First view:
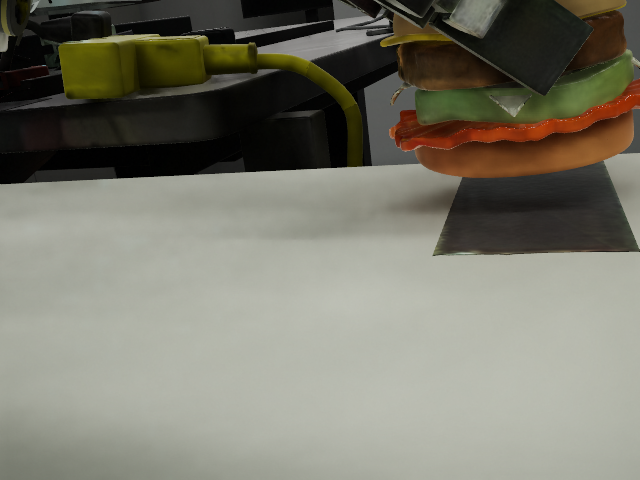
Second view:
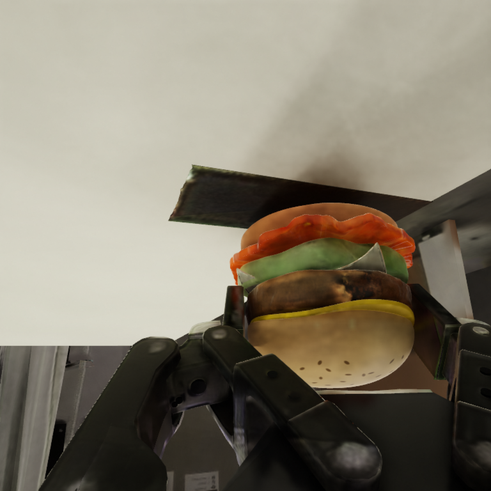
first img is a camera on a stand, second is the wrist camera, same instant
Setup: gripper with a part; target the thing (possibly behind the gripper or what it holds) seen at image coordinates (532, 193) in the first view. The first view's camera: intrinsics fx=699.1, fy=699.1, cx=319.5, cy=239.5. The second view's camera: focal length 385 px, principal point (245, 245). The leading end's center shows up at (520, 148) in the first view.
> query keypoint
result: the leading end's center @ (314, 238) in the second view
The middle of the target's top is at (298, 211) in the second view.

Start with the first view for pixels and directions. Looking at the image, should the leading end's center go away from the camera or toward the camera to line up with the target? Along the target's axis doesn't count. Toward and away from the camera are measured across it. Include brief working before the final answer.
The first view: leading end at (520, 148), target at (532, 193)
The second view: leading end at (314, 238), target at (298, 211)
Let g be the gap along the axis, d the offset away from the first view's camera, and s the offset to the right in the first view
s ≈ -3.3 mm
In the first view it looks 15.2 mm out along the axis: 0.96 g + 0.27 d = 15.2
In the second view it looks 6.1 mm across the axis (right is positive): 0.87 d - 0.48 s = 6.1
Solving: g = 14.4 mm, d = 5.2 mm
So: Toward

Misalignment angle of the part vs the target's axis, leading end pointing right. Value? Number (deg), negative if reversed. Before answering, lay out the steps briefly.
Leading end at (520, 148)
20 mm back along its center line: (515, 88)
If it were straight, that would be at (518, 87)
The difference has a component of 2.6 px left
At about 3.23 px/mm, that's 2.6 / 3.23 = 0.8 mm
Its back end leans asin(0.8 / 20) = 2° that way, so its leading end points right
So: 2

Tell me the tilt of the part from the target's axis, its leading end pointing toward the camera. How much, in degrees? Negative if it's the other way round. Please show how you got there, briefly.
If it were straight, the part would be seen about 78° from end-on
It's seen about 76° from end-on
Its back end leans 78 - 76 = 2° toward the camera, so its leading end points away from the camera
So: -2

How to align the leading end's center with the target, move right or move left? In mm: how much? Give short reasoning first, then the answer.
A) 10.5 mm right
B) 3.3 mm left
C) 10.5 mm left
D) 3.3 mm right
Leading end at (520, 148), target at (532, 193)
Gap along the axis ≈ 14.3 mm
Pushed straight on, it lands at (521, 190)
Its miss has a component of 10.3 px left
Scale that way ≈ 3.12 px/mm
Offset = 10.3 / 3.12 = 3.3 mm
So: D
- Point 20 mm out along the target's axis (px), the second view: (302, 251)
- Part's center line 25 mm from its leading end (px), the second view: (320, 290)
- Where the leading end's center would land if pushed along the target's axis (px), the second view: (311, 209)

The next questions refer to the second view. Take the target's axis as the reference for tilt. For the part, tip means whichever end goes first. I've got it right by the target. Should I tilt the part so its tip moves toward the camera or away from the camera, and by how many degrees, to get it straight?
Tip toward the camera, 3°

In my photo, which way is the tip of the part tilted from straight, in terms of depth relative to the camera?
Away from the camera
